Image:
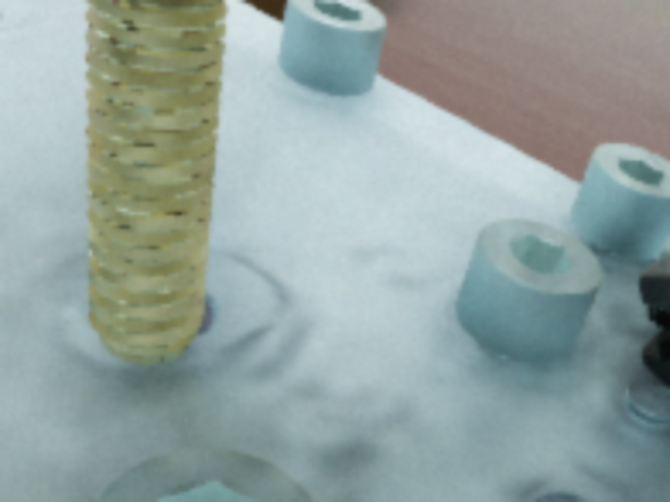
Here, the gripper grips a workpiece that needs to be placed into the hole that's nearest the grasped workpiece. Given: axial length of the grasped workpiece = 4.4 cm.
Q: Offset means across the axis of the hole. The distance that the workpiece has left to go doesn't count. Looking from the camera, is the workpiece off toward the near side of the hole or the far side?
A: Near side

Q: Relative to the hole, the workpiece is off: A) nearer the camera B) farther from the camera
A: A

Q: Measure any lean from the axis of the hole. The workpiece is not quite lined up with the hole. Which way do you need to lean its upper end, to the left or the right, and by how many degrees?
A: To the right, 2.1°
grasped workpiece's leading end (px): (149, 340)
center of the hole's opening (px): (162, 307)
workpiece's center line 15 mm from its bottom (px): (155, 168)
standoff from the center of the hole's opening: 1.6 mm
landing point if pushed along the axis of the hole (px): (147, 356)
